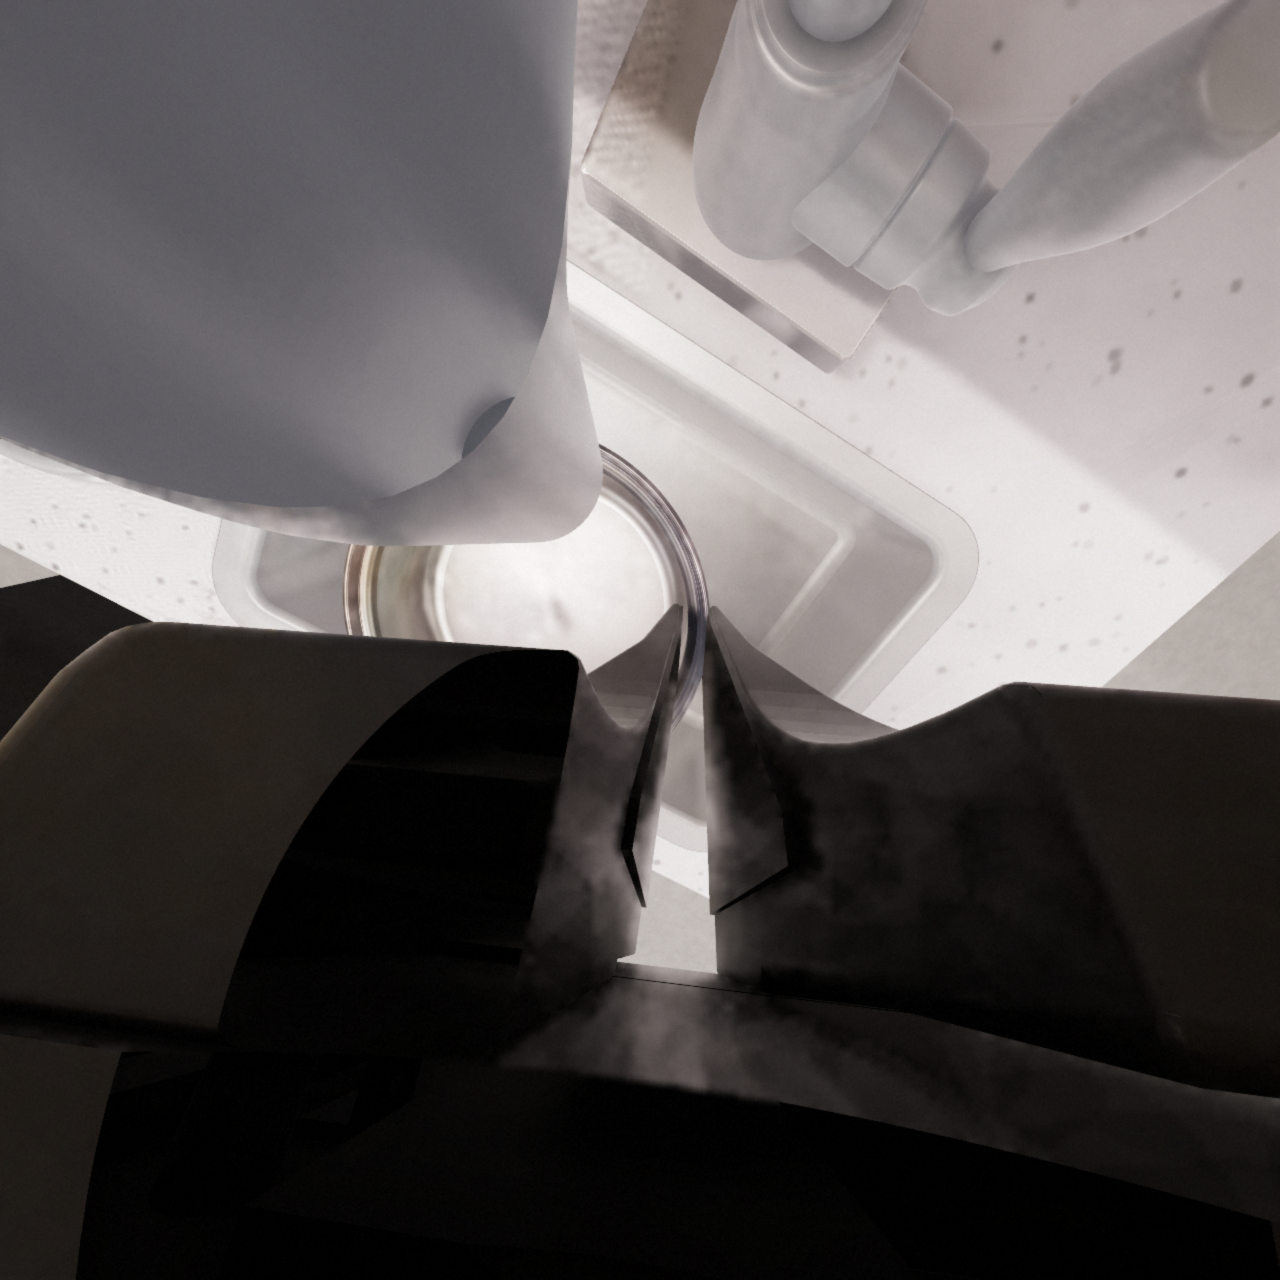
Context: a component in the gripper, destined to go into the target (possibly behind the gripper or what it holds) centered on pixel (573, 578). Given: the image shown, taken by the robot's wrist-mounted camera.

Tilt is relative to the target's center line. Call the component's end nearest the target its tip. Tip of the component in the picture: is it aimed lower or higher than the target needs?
lower
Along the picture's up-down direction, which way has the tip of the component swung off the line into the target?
Downward
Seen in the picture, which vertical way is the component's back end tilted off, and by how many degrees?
Up, 8°
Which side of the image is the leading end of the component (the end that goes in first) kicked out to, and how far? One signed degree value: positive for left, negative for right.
-2°
